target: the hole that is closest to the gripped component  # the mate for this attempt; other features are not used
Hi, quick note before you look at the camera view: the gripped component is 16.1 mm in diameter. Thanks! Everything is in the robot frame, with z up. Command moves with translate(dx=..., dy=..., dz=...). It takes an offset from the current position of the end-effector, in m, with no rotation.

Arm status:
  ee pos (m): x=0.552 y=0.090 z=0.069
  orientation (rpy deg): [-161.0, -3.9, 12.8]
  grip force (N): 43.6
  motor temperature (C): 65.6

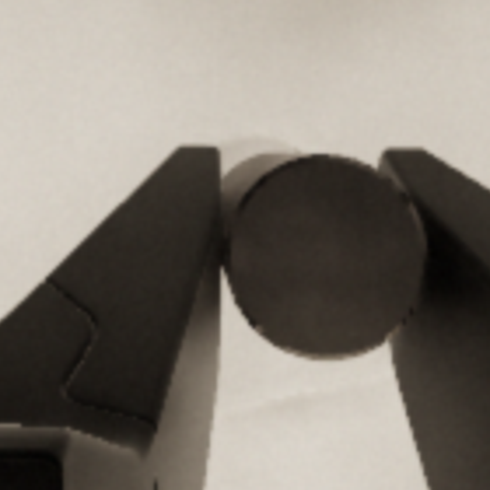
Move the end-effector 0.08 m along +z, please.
translate(dx=0.000, dy=0.000, dz=0.080)
